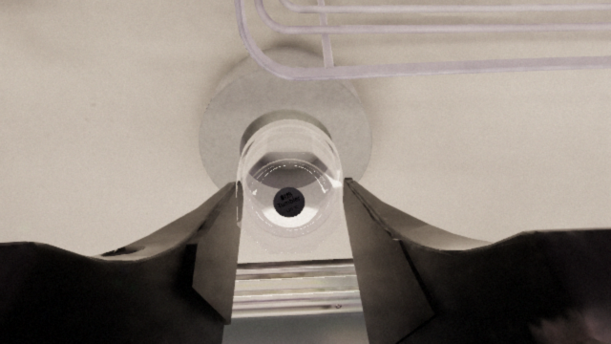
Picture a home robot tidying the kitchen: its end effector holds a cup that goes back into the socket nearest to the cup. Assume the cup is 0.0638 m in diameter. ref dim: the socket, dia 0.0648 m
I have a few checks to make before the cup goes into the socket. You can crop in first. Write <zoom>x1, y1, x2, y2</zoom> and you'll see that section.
<zoom>170, 50, 460, 340</zoom>
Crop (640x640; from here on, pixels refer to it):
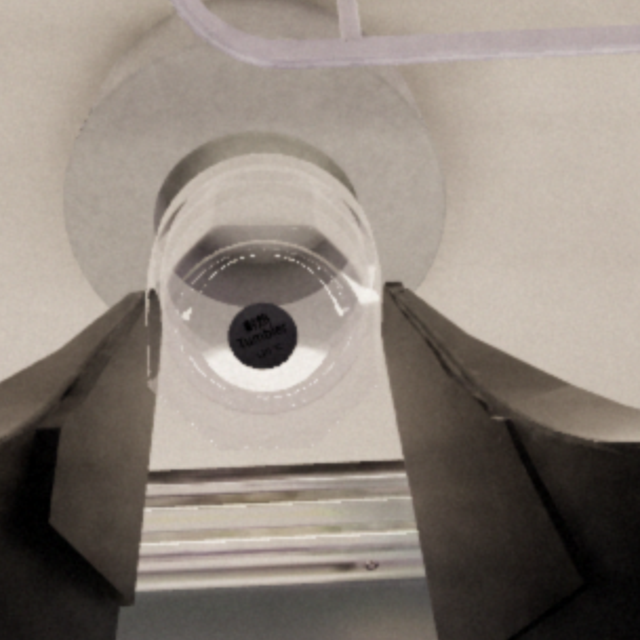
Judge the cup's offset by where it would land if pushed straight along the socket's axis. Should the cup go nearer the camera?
No
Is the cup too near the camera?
Yes
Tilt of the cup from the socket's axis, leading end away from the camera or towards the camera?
away
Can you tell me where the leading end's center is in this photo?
(265, 265)
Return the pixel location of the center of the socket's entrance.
(258, 227)
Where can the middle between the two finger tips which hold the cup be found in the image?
(263, 283)
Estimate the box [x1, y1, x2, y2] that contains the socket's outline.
[154, 131, 360, 307]
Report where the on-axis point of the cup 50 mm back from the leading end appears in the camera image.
(265, 311)
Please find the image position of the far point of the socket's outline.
(259, 307)
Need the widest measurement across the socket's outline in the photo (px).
206 px
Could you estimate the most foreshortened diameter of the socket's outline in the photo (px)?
176 px
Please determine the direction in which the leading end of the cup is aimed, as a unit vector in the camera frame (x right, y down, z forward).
[-0.04, -0.20, 0.98]
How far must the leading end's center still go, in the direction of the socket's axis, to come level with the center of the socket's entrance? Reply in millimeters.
23.7 mm
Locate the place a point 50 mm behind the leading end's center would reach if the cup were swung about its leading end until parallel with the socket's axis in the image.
(268, 390)
